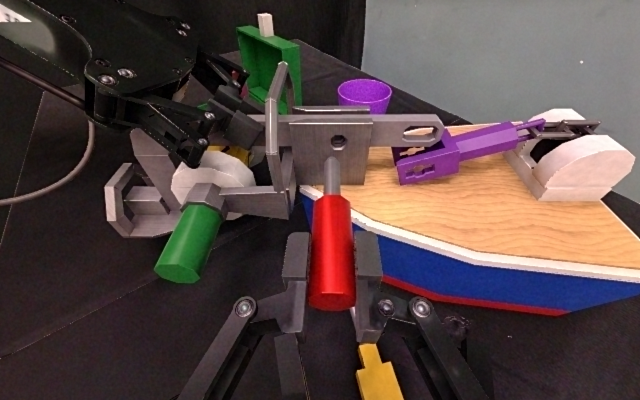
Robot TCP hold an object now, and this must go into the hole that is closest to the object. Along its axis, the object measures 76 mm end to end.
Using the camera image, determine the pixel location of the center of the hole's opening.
(338, 142)
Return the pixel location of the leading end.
(331, 159)
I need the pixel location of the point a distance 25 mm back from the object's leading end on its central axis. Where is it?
(331, 192)
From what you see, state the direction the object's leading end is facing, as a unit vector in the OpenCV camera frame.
[0.03, -0.74, 0.67]
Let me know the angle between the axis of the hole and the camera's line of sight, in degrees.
35
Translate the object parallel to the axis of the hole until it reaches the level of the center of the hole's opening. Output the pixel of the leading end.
(331, 132)
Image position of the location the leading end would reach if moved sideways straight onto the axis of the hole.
(339, 169)
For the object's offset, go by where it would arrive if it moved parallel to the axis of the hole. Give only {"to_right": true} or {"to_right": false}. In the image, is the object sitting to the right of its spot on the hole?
{"to_right": false}
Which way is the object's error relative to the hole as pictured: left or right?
Left
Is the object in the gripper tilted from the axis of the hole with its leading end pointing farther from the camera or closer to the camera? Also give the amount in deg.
1° closer
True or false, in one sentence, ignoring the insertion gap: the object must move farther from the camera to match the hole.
True, it must move farther from the camera.
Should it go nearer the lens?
No
